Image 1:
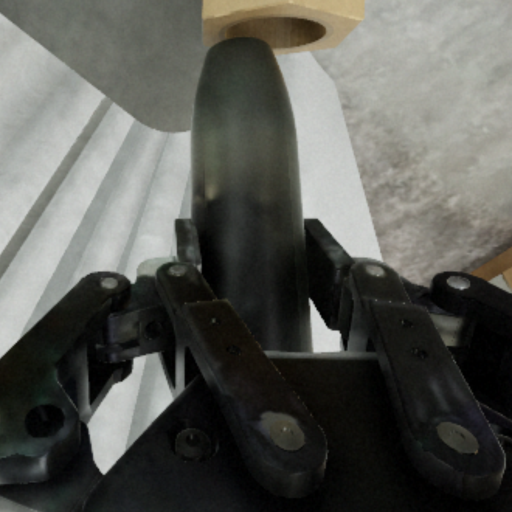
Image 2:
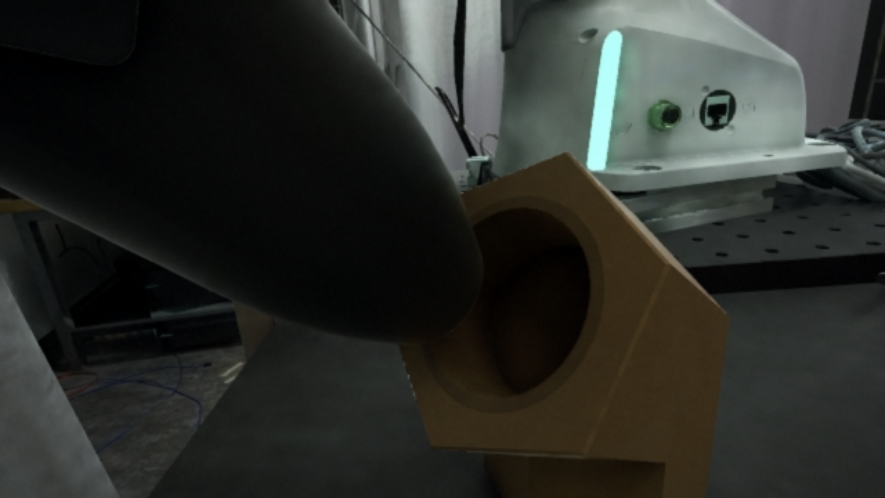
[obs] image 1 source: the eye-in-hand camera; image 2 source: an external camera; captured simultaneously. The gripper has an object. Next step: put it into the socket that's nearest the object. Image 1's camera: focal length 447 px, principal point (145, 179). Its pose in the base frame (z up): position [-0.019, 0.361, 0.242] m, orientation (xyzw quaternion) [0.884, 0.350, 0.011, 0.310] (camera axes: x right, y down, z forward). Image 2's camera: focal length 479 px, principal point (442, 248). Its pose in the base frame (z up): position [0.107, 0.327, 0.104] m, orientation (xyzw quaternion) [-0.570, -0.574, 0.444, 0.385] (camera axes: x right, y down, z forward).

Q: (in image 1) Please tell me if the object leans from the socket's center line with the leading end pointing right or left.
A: Left
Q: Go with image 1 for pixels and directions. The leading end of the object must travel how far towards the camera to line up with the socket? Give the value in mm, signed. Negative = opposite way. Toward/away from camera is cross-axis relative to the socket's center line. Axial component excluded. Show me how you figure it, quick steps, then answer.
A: Image 1: leading end at (238, 50), socket at (274, 34)
Image 2: leading end at (430, 287), socket at (498, 297)
Let g be the gap along the axis, d the offset away from image 1's camera, and s the offset to the right in image 1
s ≈ -13.0 mm
In image 1 it looks 5.7 mm out along the axis: 0.95 g + 0.31 d + 0.01 s = 5.7
In image 2 it looks 3.7 mm across the axis (down is positive): 1.0 d - 0.07 s = 3.7
Solving: g = 5.2 mm, d = 2.8 mm
=> 2.8
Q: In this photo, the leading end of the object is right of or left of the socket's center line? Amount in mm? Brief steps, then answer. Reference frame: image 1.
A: Leading end at (238, 50), socket at (274, 34)
Gap along the axis ≈ 5.2 mm
Pushed straight in, it lands at (238, 37)
Its miss has a component of 35.0 px left
Scale that way ≈ 2.69 px/mm
Offset = 35.0 / 2.69 = 13.0 mm
=> 13.0 mm left
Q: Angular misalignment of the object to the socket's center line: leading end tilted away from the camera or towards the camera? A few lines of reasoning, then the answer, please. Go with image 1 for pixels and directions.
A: If it were straight, the object would be seen about 74° from end-on
It's seen about 62° from end-on
Its tail end leans 74 - 62 = 12° towards the camera, so its leading end points away from the camera
=> Away
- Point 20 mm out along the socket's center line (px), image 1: (270, 87)
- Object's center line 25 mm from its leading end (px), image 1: (240, 111)
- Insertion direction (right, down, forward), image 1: [0.06, -1.00, 0.00]
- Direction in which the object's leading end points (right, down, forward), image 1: [0.00, -0.98, 0.21]
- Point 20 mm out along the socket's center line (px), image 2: (425, 265)
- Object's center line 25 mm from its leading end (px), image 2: (350, 222)
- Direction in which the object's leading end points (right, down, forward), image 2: [0.51, 0.49, 0.71]
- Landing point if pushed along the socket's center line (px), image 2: (447, 294)
